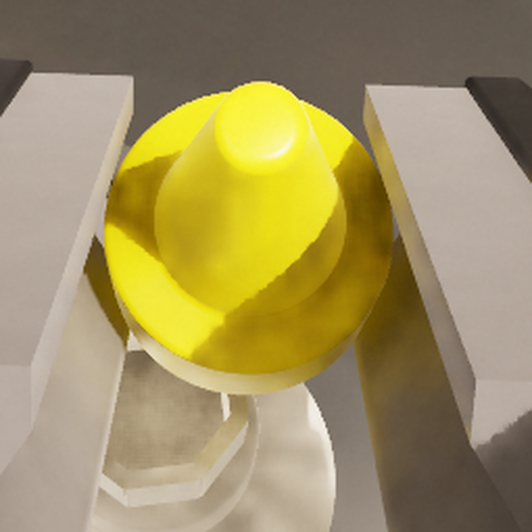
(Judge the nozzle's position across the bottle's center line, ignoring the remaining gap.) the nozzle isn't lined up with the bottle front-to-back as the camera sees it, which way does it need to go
forward, toward the camera

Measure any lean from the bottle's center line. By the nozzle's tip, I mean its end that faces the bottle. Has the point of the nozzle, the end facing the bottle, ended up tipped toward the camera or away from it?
Away from it

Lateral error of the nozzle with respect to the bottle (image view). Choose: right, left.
Right
